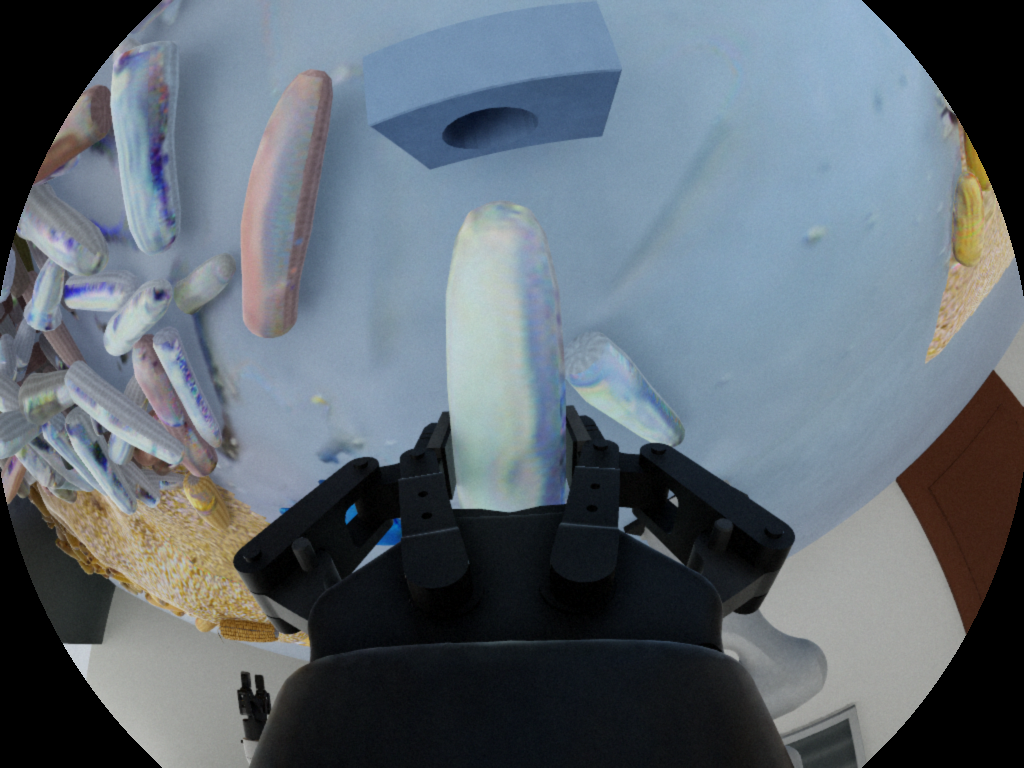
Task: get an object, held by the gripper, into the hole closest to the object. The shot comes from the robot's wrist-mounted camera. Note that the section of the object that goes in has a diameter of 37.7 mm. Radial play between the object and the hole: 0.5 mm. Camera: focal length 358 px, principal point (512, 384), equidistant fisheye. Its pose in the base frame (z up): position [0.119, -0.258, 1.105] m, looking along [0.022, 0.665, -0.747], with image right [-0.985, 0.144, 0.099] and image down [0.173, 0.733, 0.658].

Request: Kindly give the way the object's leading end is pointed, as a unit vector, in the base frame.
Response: [-0.13, -0.84, -0.53]
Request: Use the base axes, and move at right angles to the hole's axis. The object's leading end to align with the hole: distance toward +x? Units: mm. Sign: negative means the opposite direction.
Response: -2.1
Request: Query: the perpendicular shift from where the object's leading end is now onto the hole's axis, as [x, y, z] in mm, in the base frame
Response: [-2.1, 0.2, -0.4]
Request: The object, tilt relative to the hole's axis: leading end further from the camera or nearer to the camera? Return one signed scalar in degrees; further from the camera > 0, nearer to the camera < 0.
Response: 6
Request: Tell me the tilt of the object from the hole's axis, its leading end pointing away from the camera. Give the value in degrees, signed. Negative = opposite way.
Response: 6
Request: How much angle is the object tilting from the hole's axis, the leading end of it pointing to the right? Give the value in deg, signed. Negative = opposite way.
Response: 7
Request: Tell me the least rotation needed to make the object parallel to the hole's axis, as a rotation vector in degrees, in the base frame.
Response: [-6, -3, 7]
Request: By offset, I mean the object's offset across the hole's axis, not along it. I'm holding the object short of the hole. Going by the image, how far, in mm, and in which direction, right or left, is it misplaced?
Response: 2.1 mm, left
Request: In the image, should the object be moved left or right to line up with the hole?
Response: Right
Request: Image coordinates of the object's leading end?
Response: (499, 205)
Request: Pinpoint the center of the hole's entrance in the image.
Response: (490, 130)
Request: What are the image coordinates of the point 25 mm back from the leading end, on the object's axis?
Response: (502, 266)
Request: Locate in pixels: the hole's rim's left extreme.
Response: (442, 139)
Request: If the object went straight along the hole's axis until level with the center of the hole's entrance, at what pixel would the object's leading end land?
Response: (485, 130)
